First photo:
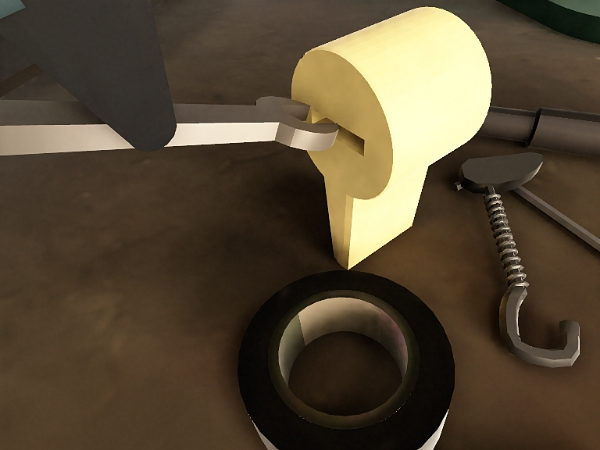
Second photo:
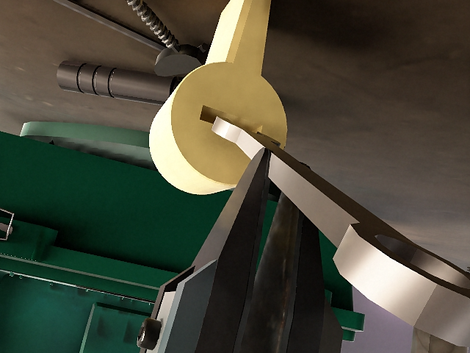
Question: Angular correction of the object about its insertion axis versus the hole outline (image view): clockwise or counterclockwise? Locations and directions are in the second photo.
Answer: counterclockwise
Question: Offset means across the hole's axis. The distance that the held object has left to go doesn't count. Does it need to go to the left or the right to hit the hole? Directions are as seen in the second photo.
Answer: left
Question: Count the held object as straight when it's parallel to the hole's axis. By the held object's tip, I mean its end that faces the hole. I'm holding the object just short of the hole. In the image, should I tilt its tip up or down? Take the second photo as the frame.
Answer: Down
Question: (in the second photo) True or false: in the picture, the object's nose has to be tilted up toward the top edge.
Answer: False
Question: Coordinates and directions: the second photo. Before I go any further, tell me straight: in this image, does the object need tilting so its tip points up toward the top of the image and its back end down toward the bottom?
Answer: No
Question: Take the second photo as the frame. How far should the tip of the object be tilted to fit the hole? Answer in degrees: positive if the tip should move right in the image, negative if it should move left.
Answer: -10°
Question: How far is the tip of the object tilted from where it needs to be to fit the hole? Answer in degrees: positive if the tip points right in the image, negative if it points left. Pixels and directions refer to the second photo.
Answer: +10°
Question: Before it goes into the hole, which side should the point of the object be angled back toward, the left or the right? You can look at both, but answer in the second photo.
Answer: It should be angled back toward the left.
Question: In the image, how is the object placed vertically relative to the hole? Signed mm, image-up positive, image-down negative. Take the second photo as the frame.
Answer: -4 mm
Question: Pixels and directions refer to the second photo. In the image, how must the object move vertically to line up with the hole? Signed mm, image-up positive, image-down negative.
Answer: +4 mm
